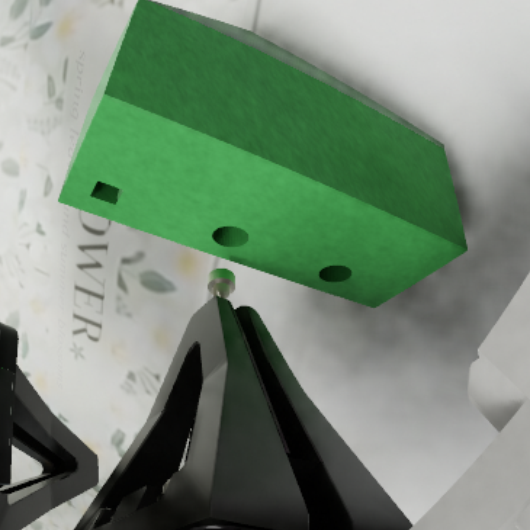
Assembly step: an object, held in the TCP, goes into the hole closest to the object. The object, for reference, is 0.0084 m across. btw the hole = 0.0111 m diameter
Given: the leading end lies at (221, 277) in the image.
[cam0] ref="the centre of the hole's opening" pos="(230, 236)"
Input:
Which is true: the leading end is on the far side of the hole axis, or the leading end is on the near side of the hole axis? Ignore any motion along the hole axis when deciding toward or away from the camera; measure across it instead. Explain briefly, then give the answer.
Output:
Leading end at (221, 277), hole at (230, 236)
Gap along the axis ≈ 8.9 mm
Pushed straight in, it lands at (223, 253)
Its miss has a component of 16.8 px to the far side
Scale that way ≈ 1.79 px/mm
Offset = 16.8 / 1.79 = 9.4 mm
Answer: Far side

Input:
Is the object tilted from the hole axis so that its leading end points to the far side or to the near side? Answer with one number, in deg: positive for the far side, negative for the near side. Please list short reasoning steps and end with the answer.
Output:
If it were straight, the object would be seen about 60° from end-on
It's seen about 47° from end-on
Its back end leans 60 - 47 = 13° to the near side, so its leading end points to the far side
Answer: 13

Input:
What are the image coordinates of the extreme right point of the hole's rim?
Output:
(248, 238)

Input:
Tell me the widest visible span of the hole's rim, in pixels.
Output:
37 px

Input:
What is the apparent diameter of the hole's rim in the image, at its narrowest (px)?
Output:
21 px

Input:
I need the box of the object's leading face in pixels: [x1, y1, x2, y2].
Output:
[207, 268, 235, 286]

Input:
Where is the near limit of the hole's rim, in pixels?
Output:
(231, 226)

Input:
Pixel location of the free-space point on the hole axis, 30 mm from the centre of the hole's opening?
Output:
(223, 327)

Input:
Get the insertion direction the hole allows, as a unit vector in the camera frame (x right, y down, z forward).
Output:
[0.06, -0.82, 0.57]

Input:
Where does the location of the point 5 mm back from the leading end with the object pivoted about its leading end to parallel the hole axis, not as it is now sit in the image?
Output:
(220, 291)
